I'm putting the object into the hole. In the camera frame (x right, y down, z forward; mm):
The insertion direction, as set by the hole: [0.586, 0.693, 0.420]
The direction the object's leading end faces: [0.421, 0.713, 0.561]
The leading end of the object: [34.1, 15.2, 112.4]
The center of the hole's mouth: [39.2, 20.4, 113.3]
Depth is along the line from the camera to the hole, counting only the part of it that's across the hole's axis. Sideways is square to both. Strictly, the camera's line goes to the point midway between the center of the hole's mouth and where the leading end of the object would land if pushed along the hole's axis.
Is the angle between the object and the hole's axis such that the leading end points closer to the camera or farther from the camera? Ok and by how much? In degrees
8 degrees farther

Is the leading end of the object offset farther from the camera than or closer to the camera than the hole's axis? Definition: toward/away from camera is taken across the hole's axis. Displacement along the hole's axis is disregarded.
farther

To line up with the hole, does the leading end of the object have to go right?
yes

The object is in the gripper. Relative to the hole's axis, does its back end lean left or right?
right
